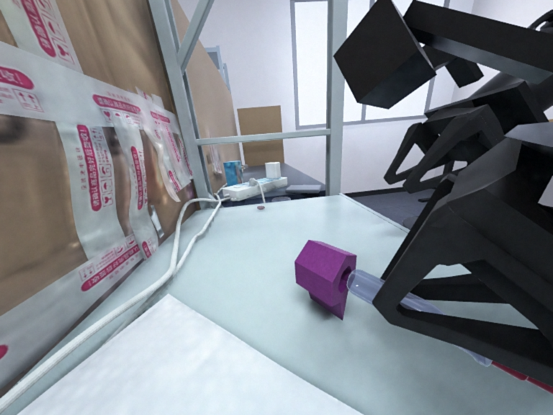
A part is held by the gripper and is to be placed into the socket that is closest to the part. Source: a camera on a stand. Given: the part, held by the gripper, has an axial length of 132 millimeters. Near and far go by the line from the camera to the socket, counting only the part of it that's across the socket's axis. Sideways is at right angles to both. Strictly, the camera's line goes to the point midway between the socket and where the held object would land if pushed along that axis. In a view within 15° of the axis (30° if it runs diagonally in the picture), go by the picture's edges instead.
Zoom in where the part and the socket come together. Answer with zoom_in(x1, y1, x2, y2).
zoom_in(310, 240, 420, 350)
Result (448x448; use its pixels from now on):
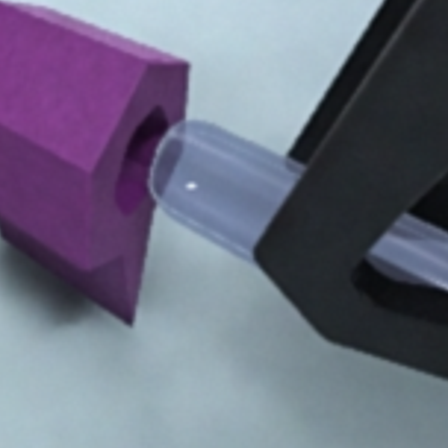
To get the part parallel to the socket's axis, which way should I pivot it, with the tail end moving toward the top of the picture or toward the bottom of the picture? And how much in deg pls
up, 1 deg
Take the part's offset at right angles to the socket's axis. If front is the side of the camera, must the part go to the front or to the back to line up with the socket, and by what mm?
To the front, 5 mm.
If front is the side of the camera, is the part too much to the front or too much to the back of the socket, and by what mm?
Too much to the back, 5 mm.
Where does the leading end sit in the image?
(161, 155)
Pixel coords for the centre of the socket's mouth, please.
(142, 160)
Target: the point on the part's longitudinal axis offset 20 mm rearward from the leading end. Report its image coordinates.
(280, 216)
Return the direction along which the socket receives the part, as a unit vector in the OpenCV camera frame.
[-0.68, -0.19, 0.71]
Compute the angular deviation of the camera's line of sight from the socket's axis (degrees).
73 deg
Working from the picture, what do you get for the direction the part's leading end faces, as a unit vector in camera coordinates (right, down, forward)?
[-0.67, -0.21, 0.71]
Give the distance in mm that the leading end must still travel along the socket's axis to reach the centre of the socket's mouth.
1 mm
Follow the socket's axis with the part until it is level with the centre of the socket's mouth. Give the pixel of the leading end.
(155, 152)
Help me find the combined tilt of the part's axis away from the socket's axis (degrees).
1 deg
